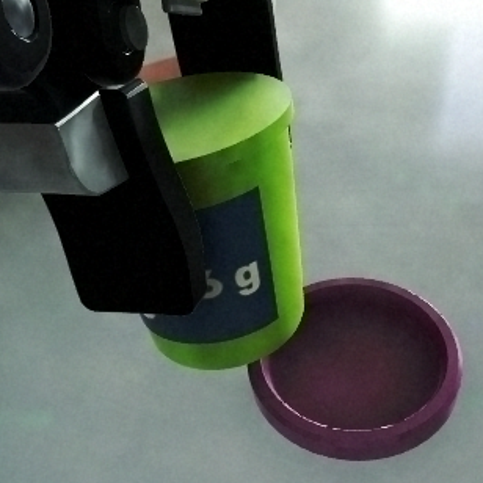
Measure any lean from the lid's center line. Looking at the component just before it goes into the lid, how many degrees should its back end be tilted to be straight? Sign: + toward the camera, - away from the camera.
+9°

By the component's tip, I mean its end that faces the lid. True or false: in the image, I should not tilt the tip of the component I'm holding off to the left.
False

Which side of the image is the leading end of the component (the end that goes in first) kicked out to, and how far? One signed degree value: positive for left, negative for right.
-4°

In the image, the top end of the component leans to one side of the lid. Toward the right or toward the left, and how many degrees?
Toward the left, 4°

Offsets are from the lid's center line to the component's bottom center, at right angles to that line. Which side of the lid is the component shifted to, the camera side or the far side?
The far side, 9.4 mm.

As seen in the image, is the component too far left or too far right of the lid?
Too far left

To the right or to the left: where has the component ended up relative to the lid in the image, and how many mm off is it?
To the left, 27.5 mm

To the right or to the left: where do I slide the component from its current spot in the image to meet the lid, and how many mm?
To the right, 27.5 mm
